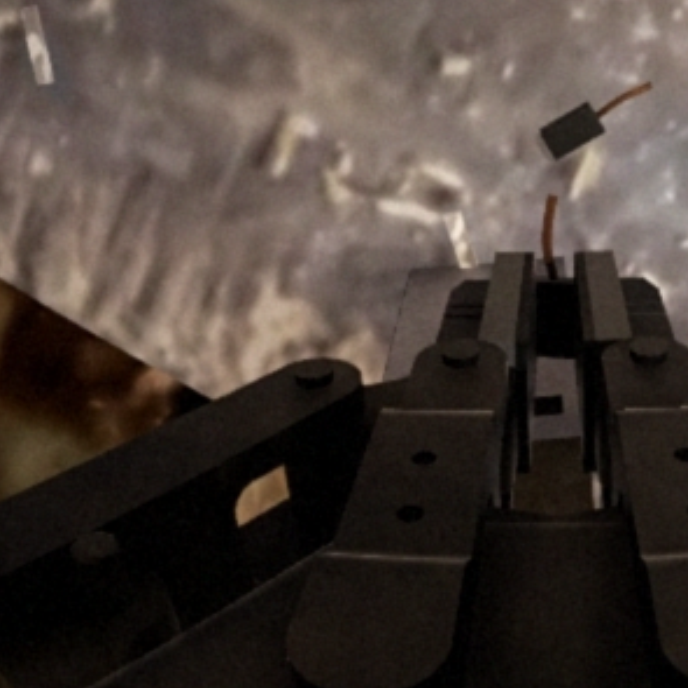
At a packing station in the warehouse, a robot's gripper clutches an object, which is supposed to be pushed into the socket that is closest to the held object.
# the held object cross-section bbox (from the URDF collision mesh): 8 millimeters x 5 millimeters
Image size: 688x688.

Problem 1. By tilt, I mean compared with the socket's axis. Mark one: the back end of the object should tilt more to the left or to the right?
left

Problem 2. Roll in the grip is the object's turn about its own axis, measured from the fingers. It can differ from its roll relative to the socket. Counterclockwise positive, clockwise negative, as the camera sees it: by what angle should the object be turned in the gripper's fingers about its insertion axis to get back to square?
12°

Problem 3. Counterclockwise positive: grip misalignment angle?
-12°

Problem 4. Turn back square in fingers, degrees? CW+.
-12°

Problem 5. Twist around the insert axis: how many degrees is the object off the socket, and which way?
14°, clockwise

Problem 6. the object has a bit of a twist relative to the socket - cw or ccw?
cw

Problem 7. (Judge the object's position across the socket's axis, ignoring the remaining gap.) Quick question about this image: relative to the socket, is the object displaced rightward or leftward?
It's displaced rightward.

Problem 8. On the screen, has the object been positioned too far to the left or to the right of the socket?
It has been positioned too far to the right.

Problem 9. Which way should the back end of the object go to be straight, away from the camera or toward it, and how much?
Toward the camera, 10 degrees.

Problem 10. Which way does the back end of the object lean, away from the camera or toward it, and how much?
Away from the camera, 10 degrees.
